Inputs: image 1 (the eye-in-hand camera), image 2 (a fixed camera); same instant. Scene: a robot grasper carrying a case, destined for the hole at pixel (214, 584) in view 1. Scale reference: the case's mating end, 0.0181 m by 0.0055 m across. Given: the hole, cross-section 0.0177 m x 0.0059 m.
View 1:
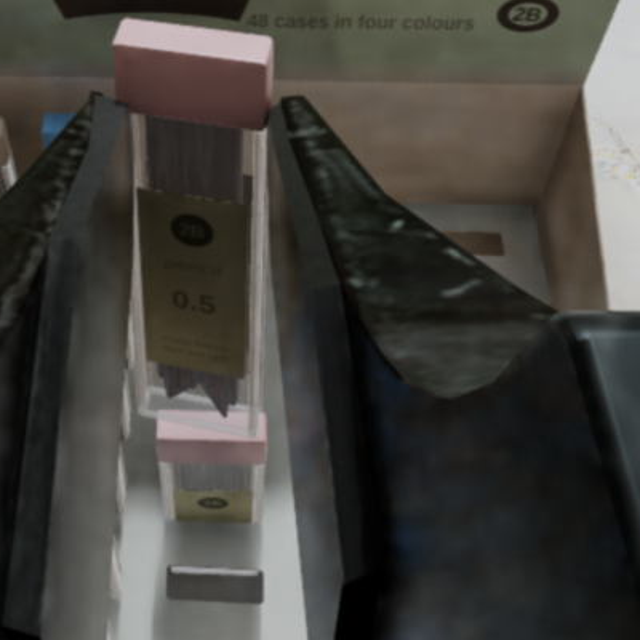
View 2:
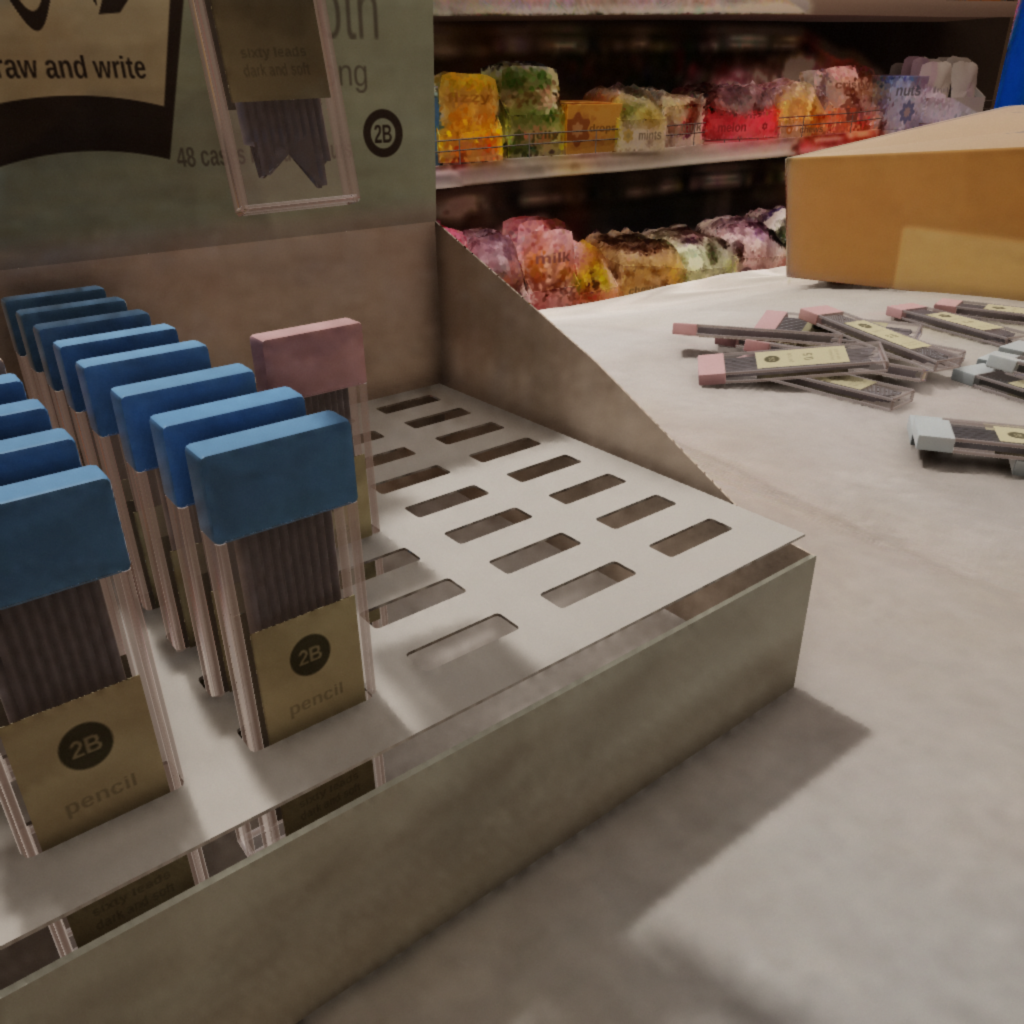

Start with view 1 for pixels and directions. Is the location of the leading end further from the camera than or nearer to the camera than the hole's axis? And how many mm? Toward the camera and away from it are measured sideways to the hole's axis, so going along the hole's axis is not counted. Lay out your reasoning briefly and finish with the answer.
View 1: leading end at (199, 413), hole at (214, 584)
View 2: leading end at (299, 209), hole at (370, 568)
Let g be the gap along the axis, d the offset away from view 1's camera, and s the offset to the right in view 1
s ≈ -1.5 mm
In view 1 it looks 22.8 mm out along the axis: 0.26 g + 0.97 d + 0.01 s = 22.8
In view 2 it looks 54.4 mm out along the axis: 0.87 g + 0.43 d + 0.25 s = 54.4
Solving: g = 59.2 mm, d = 7.7 mm
Answer: further, 7.7 mm
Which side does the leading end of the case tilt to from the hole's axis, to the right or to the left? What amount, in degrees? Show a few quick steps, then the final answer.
Leading end at (199, 413)
50 mm back along its center line: (195, 180)
If it were straight, that would be at (192, 249)
The difference has a component of 4.6 px to the right
At about 8.11 px/mm, that's 4.6 / 8.11 = 0.6 mm
Its top leans asin(0.6 / 50) = 1° that way, so its leading end points to the left
Answer: left, 1°
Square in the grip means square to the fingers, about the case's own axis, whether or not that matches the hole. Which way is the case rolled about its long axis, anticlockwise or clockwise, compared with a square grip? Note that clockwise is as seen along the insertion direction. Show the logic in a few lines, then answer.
Across its leading end, its midline runs from (141, 401) to (259, 425)
Square in the fingers, that would run from (139, 412) to (259, 413)
So it's rolled about 12° clockwise
Answer: clockwise
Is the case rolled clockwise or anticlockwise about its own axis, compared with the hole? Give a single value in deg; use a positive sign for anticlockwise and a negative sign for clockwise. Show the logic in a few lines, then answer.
Across its leading end, its midline runs from (141, 401) to (259, 425)
Matched to the hole, that would run from (139, 410) to (260, 415)
So it's rolled about 10° clockwise
Answer: -10
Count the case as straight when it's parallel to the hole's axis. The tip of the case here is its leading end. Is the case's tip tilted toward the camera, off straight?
Yes.
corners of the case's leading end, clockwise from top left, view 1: (145, 386), (262, 409), (256, 441), (136, 417)
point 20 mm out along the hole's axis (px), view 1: (213, 550)
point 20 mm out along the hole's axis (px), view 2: (360, 464)
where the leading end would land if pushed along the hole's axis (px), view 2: (340, 555)
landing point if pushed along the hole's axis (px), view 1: (204, 539)
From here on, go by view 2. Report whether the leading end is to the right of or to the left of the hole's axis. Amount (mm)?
left, 5.1 mm
